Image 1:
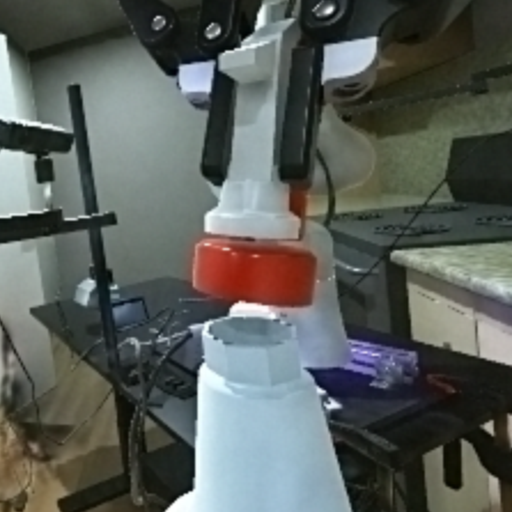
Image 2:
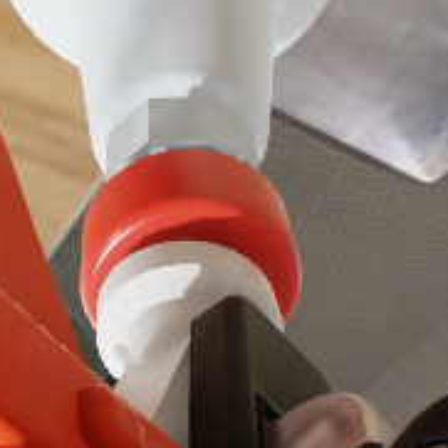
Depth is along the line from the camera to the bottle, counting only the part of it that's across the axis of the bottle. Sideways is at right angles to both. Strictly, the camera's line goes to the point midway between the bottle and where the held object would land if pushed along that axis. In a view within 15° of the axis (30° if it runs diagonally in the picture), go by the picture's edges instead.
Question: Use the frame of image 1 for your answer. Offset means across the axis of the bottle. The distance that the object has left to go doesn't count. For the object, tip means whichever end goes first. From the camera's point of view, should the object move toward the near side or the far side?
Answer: Toward the near side.

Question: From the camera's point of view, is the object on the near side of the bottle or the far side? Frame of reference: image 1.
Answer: The far side.

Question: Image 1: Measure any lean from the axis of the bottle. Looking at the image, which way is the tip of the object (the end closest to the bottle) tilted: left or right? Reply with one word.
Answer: left

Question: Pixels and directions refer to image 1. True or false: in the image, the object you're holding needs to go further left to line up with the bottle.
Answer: True

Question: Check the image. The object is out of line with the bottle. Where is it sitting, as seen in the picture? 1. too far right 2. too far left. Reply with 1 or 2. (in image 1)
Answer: 1

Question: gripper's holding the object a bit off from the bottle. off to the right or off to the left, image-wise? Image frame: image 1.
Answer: to the right

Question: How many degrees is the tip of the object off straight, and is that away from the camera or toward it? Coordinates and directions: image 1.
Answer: 6°, toward the camera
